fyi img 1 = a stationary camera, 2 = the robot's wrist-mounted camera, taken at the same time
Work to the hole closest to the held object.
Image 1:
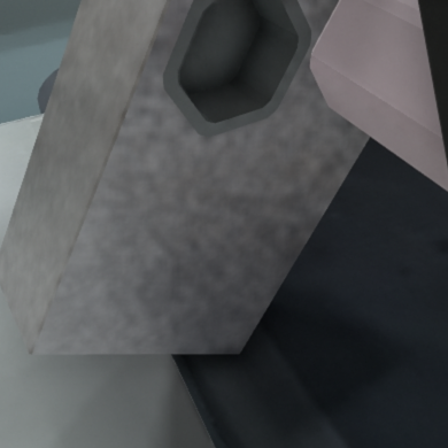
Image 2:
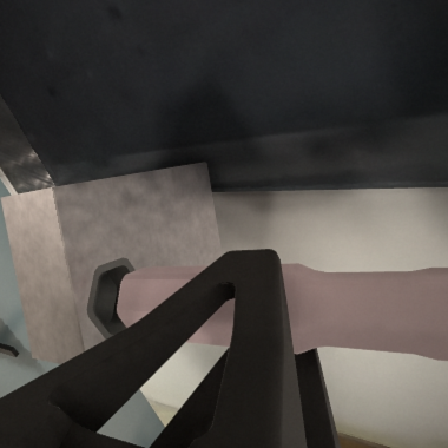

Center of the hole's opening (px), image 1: (239, 59)
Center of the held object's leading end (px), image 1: (364, 39)
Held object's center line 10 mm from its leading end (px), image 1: (409, 63)
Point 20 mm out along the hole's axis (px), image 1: (303, 101)
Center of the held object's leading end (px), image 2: (137, 301)
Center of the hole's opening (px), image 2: (118, 299)
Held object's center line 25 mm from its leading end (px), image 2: (202, 303)
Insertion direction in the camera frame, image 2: [-0.72, 0.08, 0.69]
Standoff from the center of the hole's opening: 21.6 mm
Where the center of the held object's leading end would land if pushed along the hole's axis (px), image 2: (92, 298)

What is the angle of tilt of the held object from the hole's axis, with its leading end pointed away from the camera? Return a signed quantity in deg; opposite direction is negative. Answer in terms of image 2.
-1.7

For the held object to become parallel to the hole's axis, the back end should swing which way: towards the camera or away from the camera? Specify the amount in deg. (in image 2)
1.7° towards

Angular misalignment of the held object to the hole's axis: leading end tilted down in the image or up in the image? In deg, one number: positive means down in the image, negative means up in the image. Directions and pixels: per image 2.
1.0

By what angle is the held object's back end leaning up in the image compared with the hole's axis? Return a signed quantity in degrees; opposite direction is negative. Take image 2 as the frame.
1.0

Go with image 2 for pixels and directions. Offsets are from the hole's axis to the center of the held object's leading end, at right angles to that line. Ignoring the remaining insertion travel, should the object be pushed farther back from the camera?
Yes.

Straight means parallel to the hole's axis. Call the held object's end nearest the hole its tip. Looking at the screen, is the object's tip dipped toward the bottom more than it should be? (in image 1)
No

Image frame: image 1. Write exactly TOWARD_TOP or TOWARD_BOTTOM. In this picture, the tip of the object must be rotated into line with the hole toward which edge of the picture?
TOWARD_BOTTOM

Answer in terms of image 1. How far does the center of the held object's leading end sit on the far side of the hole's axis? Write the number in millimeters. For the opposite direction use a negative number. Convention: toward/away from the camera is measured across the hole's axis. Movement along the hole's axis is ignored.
2.7
